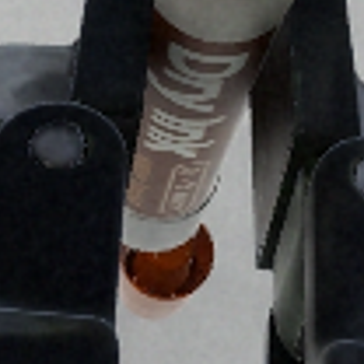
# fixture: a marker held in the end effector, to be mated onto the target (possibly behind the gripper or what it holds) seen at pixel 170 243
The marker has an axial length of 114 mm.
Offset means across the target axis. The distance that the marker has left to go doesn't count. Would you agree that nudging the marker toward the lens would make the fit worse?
Yes
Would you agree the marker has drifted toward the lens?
Yes
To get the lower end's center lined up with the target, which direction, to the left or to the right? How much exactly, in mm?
right, 5.7 mm
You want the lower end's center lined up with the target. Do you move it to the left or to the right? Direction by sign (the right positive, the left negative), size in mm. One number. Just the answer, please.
5.7
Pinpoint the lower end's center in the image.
(152, 197)
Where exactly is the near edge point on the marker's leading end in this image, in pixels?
(133, 249)
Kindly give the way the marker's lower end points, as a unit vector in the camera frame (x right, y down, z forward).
[-0.18, 0.49, 0.86]
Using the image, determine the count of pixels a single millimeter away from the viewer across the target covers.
5.3
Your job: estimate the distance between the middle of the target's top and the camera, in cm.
25.1 cm
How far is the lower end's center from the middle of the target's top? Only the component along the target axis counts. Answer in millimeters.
32.7 mm
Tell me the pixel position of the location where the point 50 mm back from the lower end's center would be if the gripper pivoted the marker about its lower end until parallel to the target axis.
(191, 75)
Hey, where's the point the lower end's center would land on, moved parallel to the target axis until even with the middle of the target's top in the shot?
(133, 253)
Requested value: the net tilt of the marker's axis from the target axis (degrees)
1°
